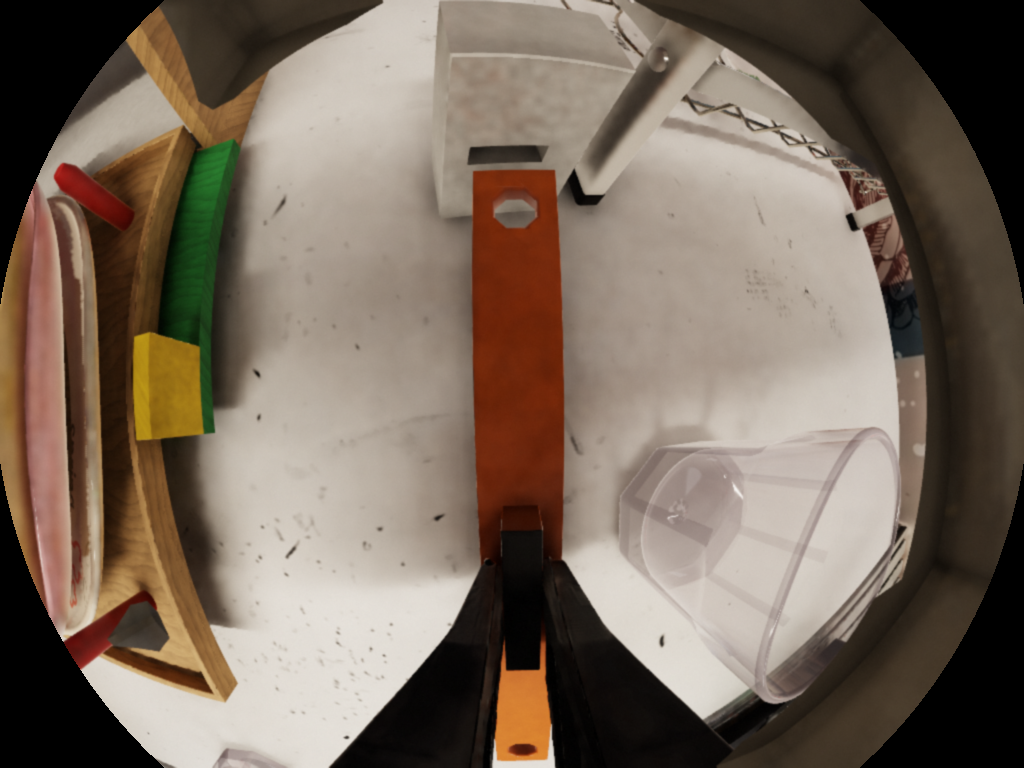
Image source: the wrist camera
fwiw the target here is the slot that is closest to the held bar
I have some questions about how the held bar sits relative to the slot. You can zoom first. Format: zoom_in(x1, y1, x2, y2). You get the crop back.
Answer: zoom_in(270, 100, 760, 590)
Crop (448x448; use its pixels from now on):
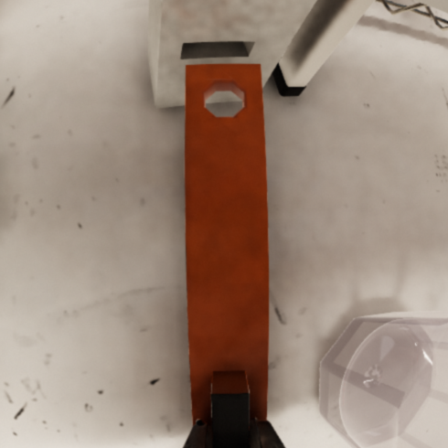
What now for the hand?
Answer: Swing the held bar's tail end 11° right and 3° closer to the camera, pivoting on its leading end. Turn it 12° clockwise, as seen from its tail end. Shift the held bar 1.7 mm farther from the camera. Then slide it straight in.
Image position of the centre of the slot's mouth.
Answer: [217, 49]
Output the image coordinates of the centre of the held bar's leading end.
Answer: [223, 69]
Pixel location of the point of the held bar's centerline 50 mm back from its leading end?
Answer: [226, 217]
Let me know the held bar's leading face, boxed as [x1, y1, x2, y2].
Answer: [185, 63, 260, 76]
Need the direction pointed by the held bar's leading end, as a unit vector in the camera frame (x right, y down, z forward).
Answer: [-0.02, -1.00, -0.04]
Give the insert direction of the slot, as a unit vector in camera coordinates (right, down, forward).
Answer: [-0.19, -0.98, 0.03]
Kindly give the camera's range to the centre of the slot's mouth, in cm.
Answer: 12.1 cm
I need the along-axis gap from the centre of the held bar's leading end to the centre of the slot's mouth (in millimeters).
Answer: 10.1 mm
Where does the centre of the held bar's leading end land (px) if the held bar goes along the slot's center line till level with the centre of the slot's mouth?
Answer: [217, 46]
